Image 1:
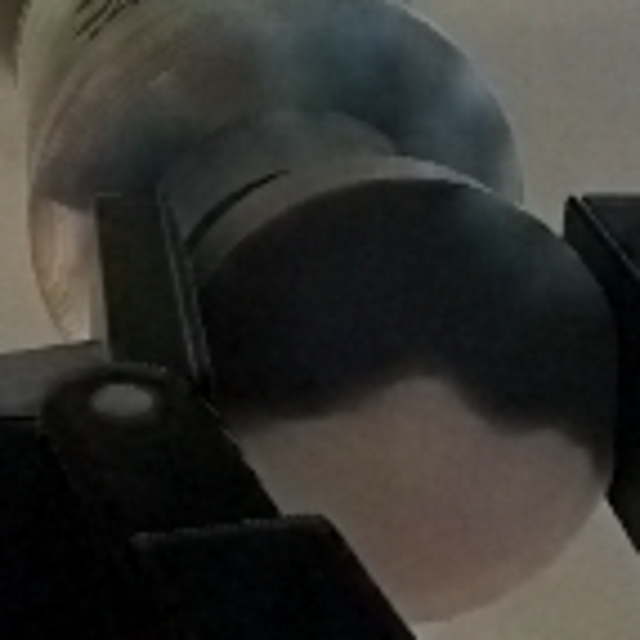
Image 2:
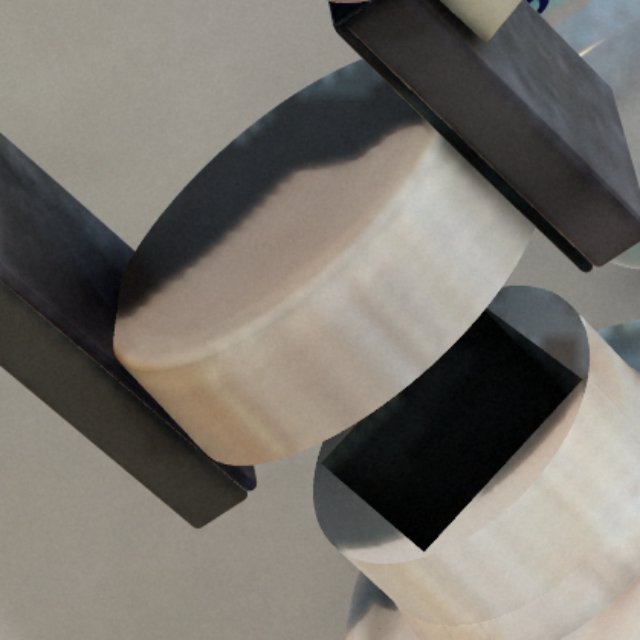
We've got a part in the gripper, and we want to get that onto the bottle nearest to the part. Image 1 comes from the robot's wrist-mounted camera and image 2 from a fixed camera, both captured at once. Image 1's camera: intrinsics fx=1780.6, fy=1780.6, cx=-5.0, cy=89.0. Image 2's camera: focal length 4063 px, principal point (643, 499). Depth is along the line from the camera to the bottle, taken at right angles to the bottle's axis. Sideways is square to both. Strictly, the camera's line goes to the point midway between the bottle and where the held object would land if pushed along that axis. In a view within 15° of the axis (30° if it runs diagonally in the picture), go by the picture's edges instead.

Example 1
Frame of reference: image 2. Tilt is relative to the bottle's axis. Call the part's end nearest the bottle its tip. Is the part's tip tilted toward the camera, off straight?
Yes.
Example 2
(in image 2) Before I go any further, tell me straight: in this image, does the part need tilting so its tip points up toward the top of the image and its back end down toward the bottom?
Yes
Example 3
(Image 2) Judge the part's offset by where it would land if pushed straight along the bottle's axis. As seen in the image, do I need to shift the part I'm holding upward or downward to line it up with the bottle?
downward
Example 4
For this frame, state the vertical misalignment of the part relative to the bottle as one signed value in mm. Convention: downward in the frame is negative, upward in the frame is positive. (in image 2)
+2 mm
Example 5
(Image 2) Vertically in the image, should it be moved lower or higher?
Lower
